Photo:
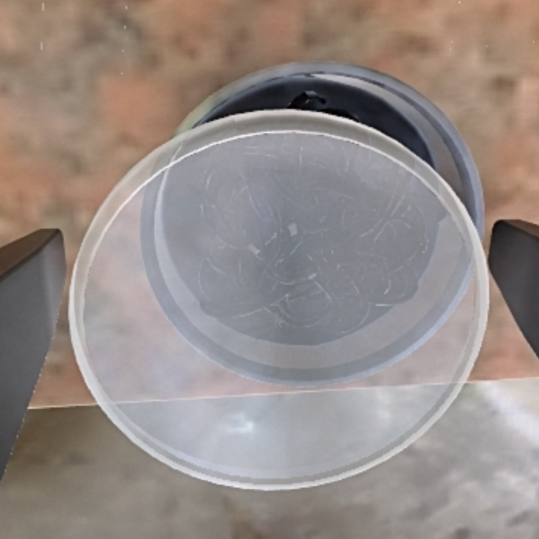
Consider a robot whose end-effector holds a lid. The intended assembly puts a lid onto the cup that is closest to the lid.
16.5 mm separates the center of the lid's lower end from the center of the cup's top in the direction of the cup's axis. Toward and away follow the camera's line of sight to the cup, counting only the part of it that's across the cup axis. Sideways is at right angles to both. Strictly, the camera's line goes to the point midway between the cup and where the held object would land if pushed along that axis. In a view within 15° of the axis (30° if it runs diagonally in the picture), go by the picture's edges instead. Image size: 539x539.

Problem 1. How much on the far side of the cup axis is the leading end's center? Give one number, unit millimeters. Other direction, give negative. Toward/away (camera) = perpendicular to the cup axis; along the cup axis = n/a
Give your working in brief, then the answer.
Leading end at (275, 307), cup at (312, 236)
Gap along the axis ≈ 16.5 mm
Pushed straight on, it lands at (266, 273)
Its miss has a component of 18.7 px away from the camera
Scale that way ≈ 4.07 px/mm
Offset = 18.7 / 4.07 = 4.6 mm
Final answer: 4.6
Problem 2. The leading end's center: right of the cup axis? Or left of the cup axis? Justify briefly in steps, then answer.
Leading end at (275, 307), cup at (312, 236)
Gap along the axis ≈ 16.5 mm
Pushed straight on, it lands at (266, 273)
Its miss has a component of 56.5 px left
Scale that way ≈ 4.38 px/mm
Offset = 56.5 / 4.38 = 12.9 mm
Final answer: left
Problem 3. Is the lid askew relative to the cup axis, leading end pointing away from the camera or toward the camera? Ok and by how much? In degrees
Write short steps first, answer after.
If it were straight, the lid would be seen about 28° from end-on
It's seen about 31° from end-on
Its tail end leans 31 - 28 = 3° away from the camera, so its leading end points toward the camera
Final answer: toward, 3 degrees
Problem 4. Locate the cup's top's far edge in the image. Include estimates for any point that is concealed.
(366, 380)
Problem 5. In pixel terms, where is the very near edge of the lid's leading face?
(200, 125)
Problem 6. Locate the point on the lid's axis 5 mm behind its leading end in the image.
(278, 320)
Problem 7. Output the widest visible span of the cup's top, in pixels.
350 px
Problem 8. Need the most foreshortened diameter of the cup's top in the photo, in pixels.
323 px
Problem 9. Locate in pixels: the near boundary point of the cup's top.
(250, 72)
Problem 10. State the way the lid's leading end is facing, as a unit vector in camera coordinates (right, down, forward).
[-0.01, -0.29, 0.96]
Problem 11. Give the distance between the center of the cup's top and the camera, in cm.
13.7 cm
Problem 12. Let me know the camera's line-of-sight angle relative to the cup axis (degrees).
23 degrees
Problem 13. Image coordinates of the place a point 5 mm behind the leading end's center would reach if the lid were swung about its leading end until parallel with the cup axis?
(278, 319)
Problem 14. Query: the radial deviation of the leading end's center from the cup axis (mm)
13.7 mm
